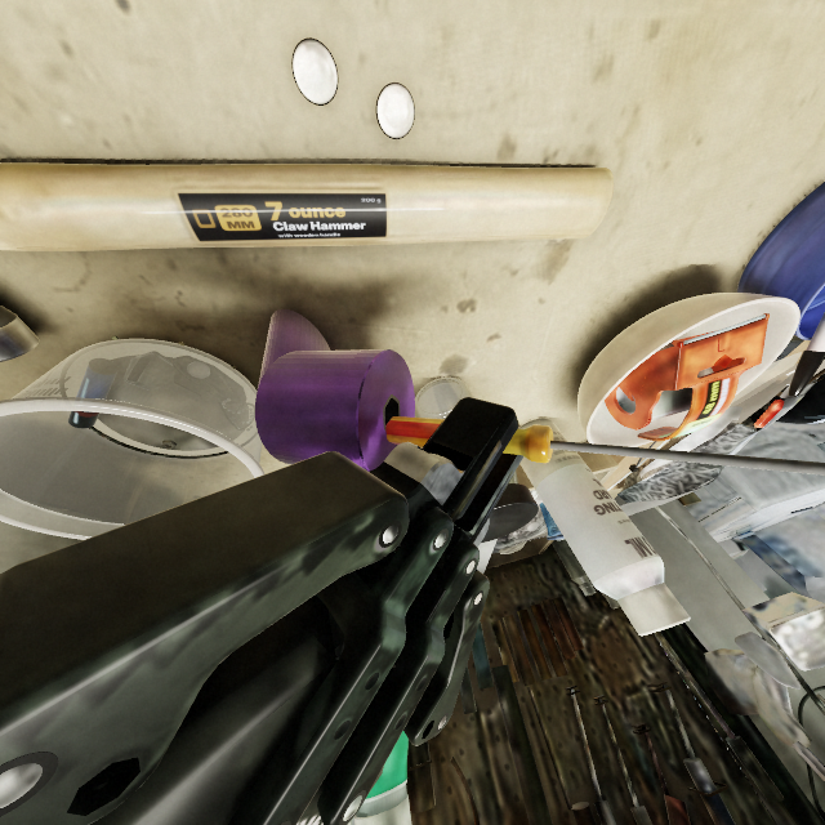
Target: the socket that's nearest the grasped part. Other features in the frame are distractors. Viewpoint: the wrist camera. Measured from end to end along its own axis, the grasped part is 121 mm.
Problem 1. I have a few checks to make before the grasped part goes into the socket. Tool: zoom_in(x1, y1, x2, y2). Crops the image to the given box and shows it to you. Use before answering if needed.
zoom_in(340, 370, 470, 500)
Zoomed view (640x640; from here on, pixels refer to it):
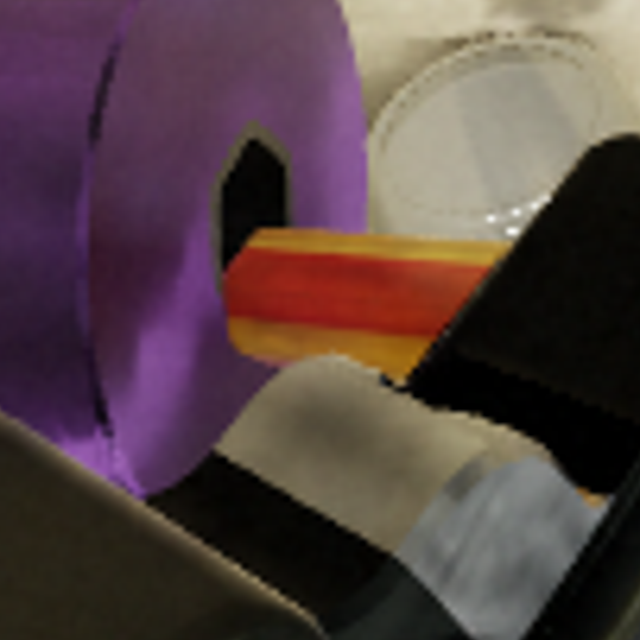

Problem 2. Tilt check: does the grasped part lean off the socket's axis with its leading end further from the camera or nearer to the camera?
Further

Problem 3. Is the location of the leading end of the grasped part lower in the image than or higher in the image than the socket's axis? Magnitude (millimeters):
Lower, 6.5 mm

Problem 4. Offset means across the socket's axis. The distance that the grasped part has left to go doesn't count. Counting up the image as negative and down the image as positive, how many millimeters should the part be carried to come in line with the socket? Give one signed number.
-6.5 mm

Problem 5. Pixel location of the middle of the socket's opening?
(255, 220)

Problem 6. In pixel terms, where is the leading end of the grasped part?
(259, 296)

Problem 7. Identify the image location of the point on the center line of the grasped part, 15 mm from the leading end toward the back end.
(406, 309)

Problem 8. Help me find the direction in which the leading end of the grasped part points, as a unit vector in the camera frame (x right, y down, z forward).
[-0.81, -0.04, 0.58]

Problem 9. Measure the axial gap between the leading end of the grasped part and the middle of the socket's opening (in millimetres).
1.8 mm

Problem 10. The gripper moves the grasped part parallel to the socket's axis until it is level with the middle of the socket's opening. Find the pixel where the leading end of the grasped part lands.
(240, 294)
